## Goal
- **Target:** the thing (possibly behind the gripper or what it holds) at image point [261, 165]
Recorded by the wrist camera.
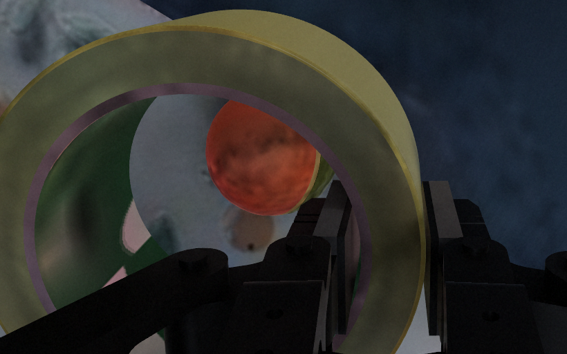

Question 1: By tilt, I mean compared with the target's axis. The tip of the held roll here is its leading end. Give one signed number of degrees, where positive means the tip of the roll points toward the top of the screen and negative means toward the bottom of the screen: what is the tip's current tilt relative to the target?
5

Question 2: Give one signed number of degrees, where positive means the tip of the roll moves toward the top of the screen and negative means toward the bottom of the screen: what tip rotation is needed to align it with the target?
-5
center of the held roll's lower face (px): [250, 180]
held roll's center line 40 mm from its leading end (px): [208, 239]
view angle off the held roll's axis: 25°
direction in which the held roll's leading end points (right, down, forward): [0.01, -0.22, 0.98]
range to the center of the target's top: 20.4 cm
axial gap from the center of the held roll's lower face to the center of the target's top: 17.7 mm
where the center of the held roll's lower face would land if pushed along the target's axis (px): [261, 165]
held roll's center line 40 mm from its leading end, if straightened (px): [216, 226]
